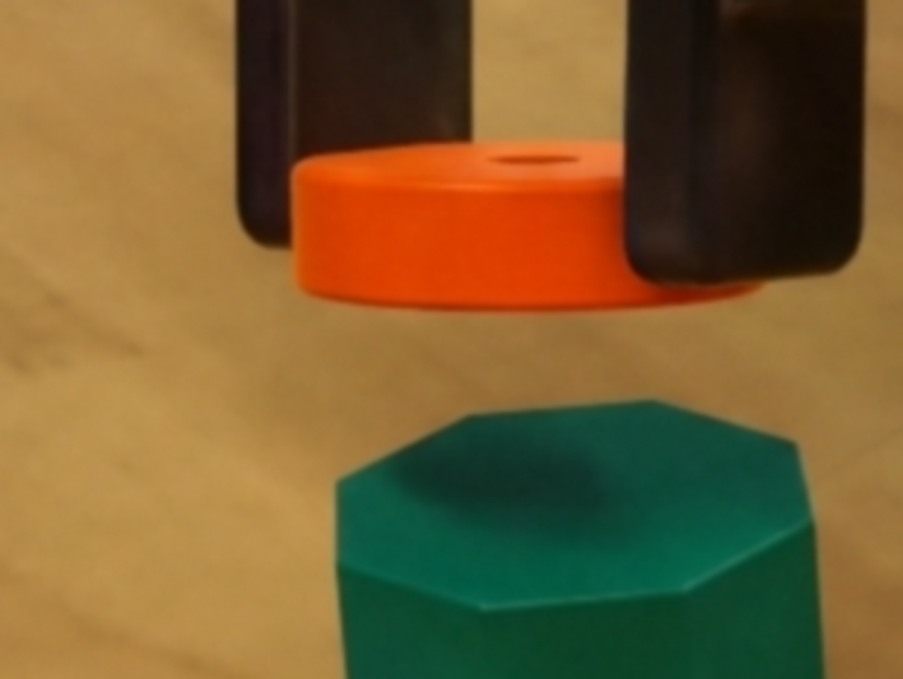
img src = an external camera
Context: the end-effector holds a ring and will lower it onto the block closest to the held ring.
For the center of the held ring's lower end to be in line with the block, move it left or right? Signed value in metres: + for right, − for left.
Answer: 0.0018
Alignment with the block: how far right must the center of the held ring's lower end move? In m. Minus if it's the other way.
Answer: 0.0018
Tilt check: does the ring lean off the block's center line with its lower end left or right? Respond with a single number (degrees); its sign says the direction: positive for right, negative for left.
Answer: -4
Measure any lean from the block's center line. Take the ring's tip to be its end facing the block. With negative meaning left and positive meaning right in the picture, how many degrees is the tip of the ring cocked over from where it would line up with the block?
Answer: -4°
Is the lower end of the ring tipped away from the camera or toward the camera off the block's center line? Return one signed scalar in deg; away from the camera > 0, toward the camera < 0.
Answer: -16
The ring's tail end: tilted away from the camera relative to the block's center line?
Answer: yes
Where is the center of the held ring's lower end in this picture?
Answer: (531, 288)
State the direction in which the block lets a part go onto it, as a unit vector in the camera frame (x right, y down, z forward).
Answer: [0.09, 0.92, 0.38]
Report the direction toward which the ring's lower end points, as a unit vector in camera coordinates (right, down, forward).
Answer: [0.01, 0.99, 0.11]
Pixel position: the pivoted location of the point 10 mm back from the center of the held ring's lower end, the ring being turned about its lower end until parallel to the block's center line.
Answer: (522, 169)
